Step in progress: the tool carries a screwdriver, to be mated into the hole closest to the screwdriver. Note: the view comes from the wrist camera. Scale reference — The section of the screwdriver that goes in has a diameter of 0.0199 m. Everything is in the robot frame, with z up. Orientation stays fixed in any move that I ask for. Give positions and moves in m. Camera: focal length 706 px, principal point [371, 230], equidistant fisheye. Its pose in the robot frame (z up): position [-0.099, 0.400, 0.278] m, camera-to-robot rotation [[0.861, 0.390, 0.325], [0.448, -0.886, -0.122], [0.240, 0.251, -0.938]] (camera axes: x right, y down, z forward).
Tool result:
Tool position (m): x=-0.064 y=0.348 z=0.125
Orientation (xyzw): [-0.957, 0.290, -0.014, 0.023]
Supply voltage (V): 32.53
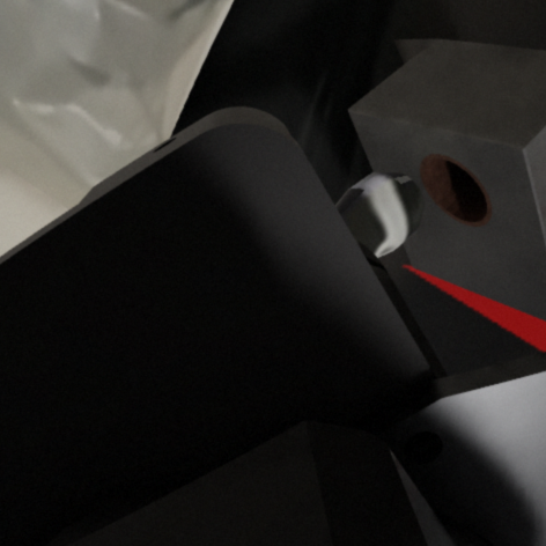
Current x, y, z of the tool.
x=-0.064 y=0.348 z=0.125

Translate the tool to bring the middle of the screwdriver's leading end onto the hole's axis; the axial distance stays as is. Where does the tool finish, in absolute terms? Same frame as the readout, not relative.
x=-0.056 y=0.345 z=0.128
